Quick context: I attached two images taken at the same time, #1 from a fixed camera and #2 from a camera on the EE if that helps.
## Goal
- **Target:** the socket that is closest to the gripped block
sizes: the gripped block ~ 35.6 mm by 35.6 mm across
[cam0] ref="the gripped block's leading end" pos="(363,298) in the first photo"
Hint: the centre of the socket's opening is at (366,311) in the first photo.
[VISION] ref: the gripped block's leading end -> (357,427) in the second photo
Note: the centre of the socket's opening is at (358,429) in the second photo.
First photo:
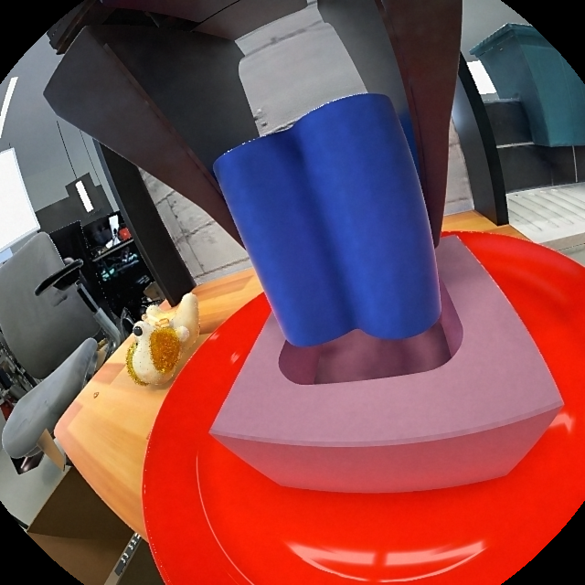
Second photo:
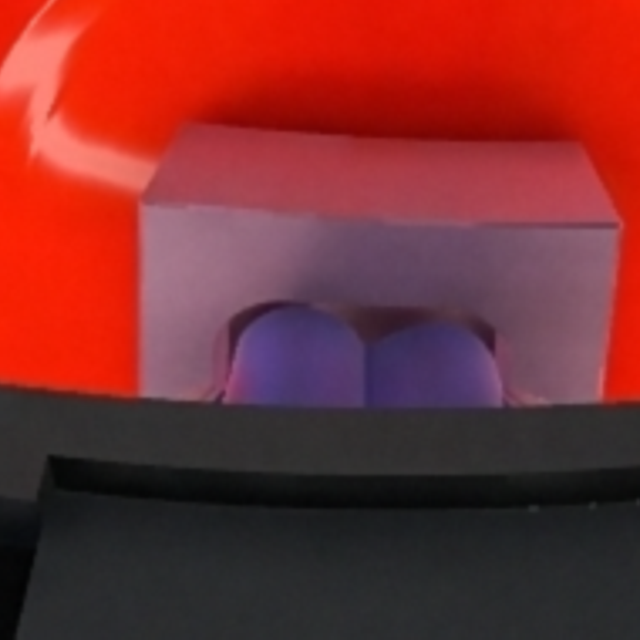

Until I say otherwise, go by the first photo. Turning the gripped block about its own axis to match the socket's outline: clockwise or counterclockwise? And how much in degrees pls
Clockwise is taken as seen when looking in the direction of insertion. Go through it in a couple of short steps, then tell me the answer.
Across its leading end, its midline runs from (300,307) to (435,286)
Matched to the socket, that would run from (298,310) to (434,283)
So it's rolled about 5° clockwise
So: counterclockwise, 5°

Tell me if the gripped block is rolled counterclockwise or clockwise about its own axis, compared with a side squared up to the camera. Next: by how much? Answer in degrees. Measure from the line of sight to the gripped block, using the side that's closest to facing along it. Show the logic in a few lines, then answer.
Across its leading end, its midline runs from (300,307) to (435,286)
Square to the camera, that would run from (296,315) to (431,279)
So it's rolled about 14° clockwise
So: clockwise, 14°

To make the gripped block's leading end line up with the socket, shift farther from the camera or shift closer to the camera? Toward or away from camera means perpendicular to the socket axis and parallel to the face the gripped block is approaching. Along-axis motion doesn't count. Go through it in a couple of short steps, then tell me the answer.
The first photo: leading end at (363,298), socket at (366,311)
The second photo: leading end at (357,427), socket at (358,429)
Let g be the gap along the axis, d the offset away from the first photo's camera, and s the offset to the right in the first photo
s ≈ 0.2 mm
In the first photo it looks 3.5 mm out along the axis: 0.81 g + 0.58 d = 3.5
In the second photo it looks -0.4 mm out along the axis: 0.53 g - 0.84 d - 0.14 s = -0.4
Solving: g = 2.8 mm, d = 2.2 mm
So: closer

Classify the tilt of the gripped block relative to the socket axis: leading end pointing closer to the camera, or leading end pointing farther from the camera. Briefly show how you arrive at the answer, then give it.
If it were straight, the gripped block would be seen about 57° from end-on
It's seen about 63° from end-on
Its back end leans 63 - 57 = 6° farther from the camera, so its leading end points closer to the camera
So: closer

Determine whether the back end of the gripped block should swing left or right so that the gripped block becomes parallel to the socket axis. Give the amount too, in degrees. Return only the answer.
left, 2°

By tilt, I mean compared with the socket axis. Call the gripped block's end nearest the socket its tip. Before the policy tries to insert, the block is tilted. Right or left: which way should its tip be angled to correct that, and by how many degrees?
Right, 2 degrees
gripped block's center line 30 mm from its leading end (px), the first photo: (325,175)
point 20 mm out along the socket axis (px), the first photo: (342,236)
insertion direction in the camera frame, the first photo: [0.39, 0.82, 0.43]
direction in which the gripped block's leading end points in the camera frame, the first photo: [0.35, 0.87, 0.35]
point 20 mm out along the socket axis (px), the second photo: (355,507)
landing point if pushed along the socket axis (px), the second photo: (357,417)
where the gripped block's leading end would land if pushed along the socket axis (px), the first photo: (366,306)
